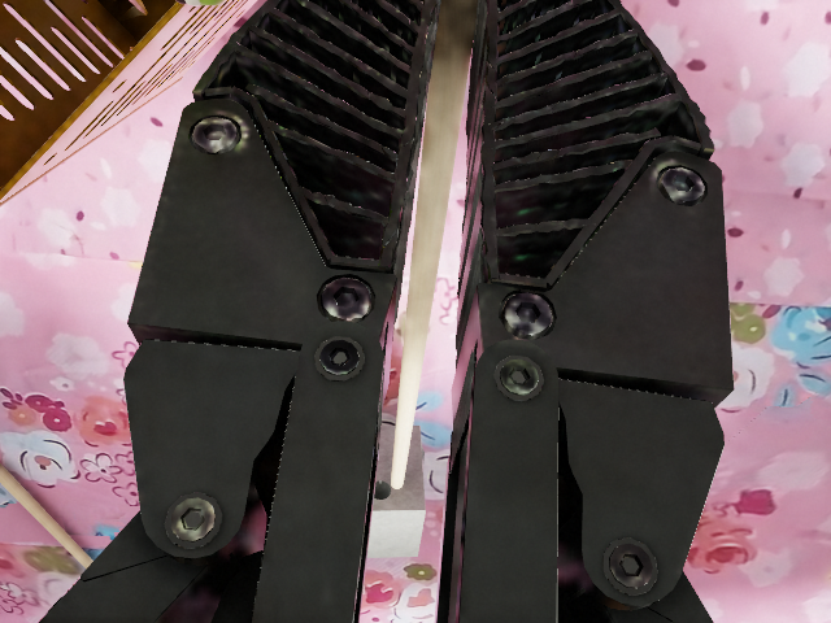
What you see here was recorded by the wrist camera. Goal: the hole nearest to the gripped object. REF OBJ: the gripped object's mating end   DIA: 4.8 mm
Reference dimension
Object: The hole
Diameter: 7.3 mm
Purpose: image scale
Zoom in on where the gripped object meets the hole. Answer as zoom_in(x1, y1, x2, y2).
zoom_in(310, 420, 440, 550)
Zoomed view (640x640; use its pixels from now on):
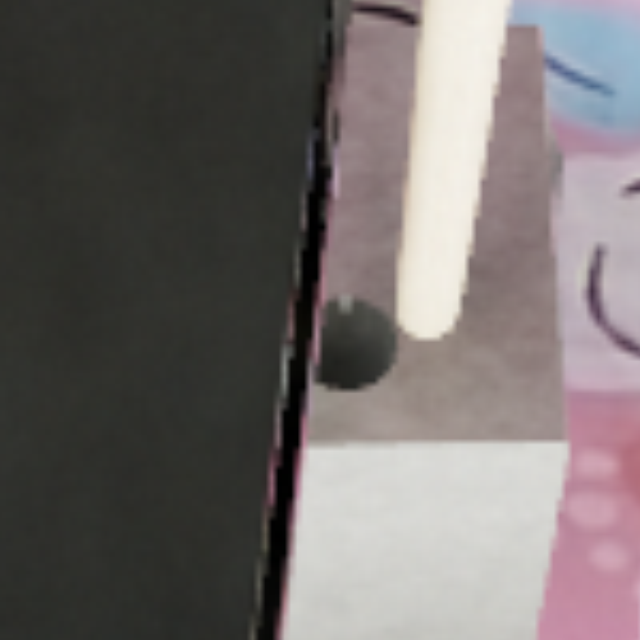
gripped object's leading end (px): [426, 315]
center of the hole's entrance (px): [346, 343]
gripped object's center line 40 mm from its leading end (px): [458, 62]
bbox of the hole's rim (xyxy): [295, 297, 397, 390]
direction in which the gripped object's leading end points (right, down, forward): [-0.07, 0.58, 0.81]
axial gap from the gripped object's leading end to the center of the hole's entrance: 1.6 mm
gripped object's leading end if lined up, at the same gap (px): [347, 333]
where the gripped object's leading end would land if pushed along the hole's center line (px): [425, 325]
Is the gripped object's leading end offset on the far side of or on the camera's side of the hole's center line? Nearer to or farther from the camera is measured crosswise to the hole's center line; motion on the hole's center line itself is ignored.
far side
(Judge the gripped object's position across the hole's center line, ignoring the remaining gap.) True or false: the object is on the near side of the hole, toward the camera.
False
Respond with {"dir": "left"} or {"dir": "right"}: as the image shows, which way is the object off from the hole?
{"dir": "right"}
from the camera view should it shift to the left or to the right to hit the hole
to the left
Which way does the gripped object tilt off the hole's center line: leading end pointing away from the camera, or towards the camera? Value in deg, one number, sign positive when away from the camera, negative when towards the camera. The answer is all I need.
4
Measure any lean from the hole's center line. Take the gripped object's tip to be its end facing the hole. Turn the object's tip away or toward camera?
toward
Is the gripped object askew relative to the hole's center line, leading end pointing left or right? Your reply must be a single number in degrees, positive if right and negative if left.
0
